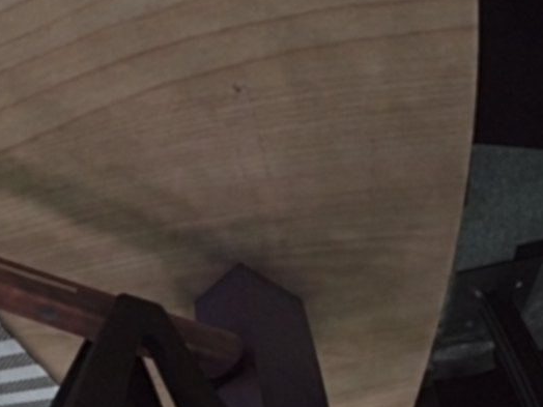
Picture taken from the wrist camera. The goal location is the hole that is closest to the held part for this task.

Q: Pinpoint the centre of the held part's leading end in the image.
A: (231, 359)
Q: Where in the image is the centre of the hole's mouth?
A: (225, 369)
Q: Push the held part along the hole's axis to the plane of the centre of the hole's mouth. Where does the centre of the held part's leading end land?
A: (235, 360)
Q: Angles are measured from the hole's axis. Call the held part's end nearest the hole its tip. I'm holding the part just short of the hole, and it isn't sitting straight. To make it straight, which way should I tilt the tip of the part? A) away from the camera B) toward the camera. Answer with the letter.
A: A
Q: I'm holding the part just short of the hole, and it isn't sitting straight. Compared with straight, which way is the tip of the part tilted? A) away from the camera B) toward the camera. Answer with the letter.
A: B
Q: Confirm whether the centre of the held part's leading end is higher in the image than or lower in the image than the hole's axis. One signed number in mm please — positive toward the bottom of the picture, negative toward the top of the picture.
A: -4
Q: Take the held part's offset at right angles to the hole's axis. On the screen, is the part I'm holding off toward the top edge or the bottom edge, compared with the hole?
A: top
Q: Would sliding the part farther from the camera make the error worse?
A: No
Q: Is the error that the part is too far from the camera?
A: No
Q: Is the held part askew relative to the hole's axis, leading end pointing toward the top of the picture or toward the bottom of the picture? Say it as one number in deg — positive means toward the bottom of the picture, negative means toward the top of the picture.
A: -5.0
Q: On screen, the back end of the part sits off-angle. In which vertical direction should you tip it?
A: Up
